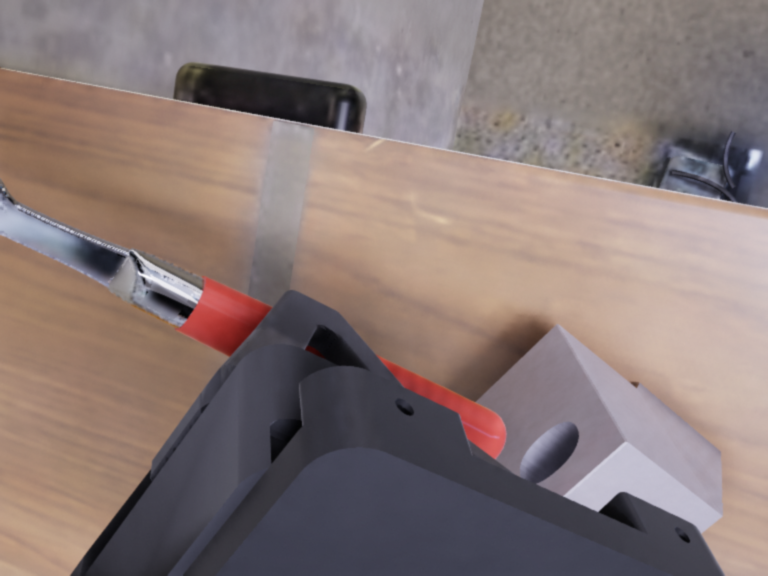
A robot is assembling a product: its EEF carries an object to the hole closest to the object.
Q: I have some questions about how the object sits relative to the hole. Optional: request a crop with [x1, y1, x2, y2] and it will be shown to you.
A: [450, 390, 620, 560]
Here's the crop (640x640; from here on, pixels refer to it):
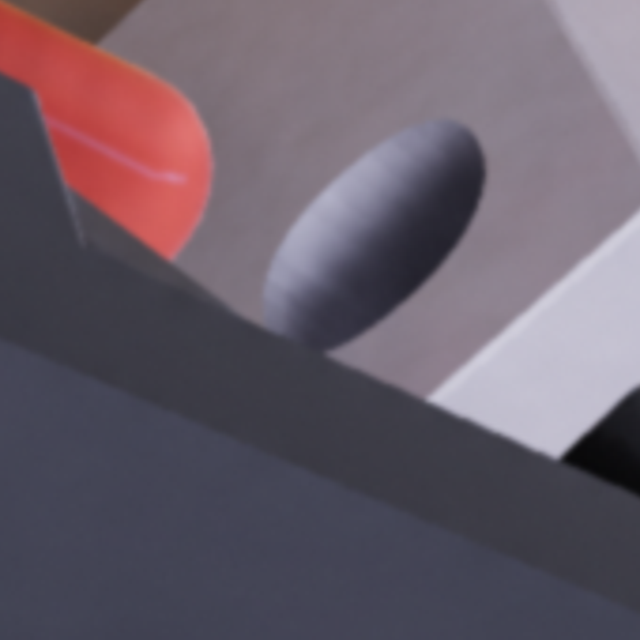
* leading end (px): [165, 224]
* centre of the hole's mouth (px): [371, 236]
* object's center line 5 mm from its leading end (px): [110, 197]
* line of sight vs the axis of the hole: 54°
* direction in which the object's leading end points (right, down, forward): [0.79, 0.44, 0.42]
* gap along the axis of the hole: 12.2 mm
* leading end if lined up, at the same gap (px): [248, 146]
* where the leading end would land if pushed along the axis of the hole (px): [288, 311]

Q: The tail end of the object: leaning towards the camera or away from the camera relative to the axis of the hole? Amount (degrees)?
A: towards, 4°

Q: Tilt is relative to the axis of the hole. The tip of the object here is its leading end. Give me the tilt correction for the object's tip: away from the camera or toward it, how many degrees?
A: Toward the camera, 4°

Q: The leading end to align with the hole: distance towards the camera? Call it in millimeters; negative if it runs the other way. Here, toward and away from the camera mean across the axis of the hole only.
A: 2.8
